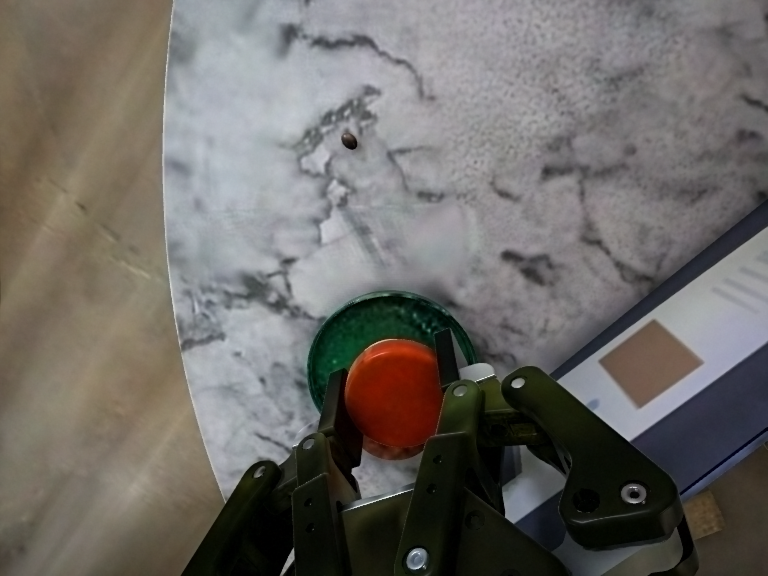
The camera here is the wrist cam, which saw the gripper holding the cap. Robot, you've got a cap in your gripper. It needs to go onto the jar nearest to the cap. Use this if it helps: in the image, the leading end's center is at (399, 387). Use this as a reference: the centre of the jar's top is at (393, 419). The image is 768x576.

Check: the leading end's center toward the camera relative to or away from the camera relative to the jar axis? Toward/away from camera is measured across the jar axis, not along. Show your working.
Leading end at (399, 387), jar at (393, 419)
Gap along the axis ≈ 13.1 mm
Pushed straight on, it lands at (400, 375)
Its miss has a component of 45.3 px toward the camera
Scale that way ≈ 2.13 px/mm
Offset = 45.3 / 2.13 = 21.3 mm
Answer: toward

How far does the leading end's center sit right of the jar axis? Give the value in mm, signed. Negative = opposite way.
1.9

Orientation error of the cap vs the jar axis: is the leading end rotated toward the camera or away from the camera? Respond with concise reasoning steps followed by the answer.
Leading end at (399, 387)
10 mm back along its center line: (398, 401)
If it were straight, that would be at (399, 399)
The difference has a component of 2.7 px away from the camera
At about 2.41 px/mm, that's 2.7 / 2.41 = 1.1 mm
Its rear end leans asin(1.1 / 10) = 6° that way, so its leading end points toward the camera
Answer: toward

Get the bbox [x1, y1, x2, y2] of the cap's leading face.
[346, 338, 453, 433]

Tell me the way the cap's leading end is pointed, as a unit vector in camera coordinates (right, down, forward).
[0.07, -0.33, 0.94]

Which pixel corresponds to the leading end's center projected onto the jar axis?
(392, 435)
